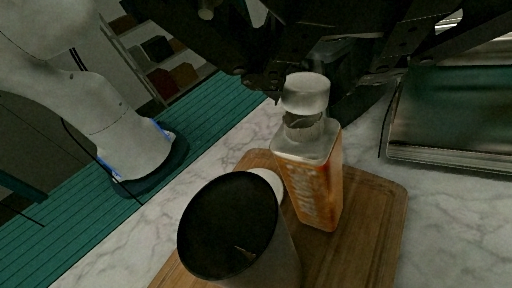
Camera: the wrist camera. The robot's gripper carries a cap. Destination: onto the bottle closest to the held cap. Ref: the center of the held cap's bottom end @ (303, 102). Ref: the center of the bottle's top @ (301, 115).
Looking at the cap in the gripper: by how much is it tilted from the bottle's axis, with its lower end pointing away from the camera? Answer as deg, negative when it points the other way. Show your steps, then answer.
Lower end at (303, 102)
20 mm back along its center line: (305, 82)
If it were straight, that would be at (300, 83)
The difference has a component of 0.7 px away from the camera
At about 0.61 px/mm, that's 0.7 / 0.61 = 1.1 mm
Its back end leans asin(1.1 / 20) = 3° that way, so its lower end points towards the camera
Answer: -3
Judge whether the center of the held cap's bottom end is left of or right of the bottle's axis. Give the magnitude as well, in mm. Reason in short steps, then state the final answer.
Lower end at (303, 102), bottle at (301, 115)
Gap along the axis ≈ 8.6 mm
Pushed straight on, it lands at (305, 110)
Its miss has a component of 4.3 px right
Scale that way ≈ 1.11 px/mm
Offset = 4.3 / 1.11 = 3.9 mm
Answer: 3.9 mm right
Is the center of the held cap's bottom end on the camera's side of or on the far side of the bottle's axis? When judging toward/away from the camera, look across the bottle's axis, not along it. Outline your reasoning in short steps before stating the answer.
Lower end at (303, 102), bottle at (301, 115)
Gap along the axis ≈ 8.6 mm
Pushed straight on, it lands at (305, 110)
Its miss has a component of 4.6 px away from the camera
Scale that way ≈ 0.66 px/mm
Offset = 4.6 / 0.66 = 7.0 mm
Answer: Far side
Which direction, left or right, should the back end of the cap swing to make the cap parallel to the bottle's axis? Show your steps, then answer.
Lower end at (303, 102)
20 mm back along its center line: (305, 82)
If it were straight, that would be at (300, 83)
The difference has a component of 6.0 px right
At about 1.23 px/mm, that's 6.0 / 1.23 = 4.9 mm
Its back end leans asin(4.9 / 20) = 14° that way, so its lower end points left
Answer: Left
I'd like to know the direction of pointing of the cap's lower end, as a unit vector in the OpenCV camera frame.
[0.06, 0.74, 0.67]
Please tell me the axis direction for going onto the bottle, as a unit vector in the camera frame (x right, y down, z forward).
[0.30, 0.68, 0.67]
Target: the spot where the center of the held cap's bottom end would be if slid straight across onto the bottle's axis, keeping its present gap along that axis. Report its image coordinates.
(300, 108)
